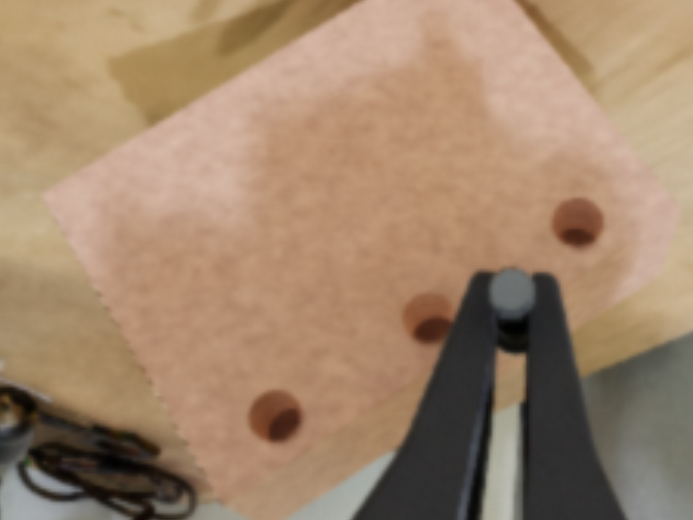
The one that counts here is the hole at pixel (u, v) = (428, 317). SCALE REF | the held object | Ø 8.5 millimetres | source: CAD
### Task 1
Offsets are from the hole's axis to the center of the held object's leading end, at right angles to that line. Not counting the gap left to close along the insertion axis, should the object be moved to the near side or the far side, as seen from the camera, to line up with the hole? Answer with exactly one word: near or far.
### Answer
far

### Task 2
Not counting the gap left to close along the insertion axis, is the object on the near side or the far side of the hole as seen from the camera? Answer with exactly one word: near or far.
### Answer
near

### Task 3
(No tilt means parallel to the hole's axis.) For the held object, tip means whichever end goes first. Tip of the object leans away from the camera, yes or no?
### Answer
Yes

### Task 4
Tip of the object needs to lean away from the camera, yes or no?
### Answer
No
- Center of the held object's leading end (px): (516, 330)
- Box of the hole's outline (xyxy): [402, 292, 455, 343]
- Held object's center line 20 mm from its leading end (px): (514, 313)
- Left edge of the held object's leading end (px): (491, 336)
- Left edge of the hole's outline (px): (402, 323)
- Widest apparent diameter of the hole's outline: 54 px
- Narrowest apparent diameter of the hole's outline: 50 px
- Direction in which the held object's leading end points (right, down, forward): [0.06, 0.06, 1.00]
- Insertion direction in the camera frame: [0.07, 0.26, 0.96]
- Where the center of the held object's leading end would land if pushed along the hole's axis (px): (519, 371)
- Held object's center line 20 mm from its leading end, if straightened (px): (512, 286)
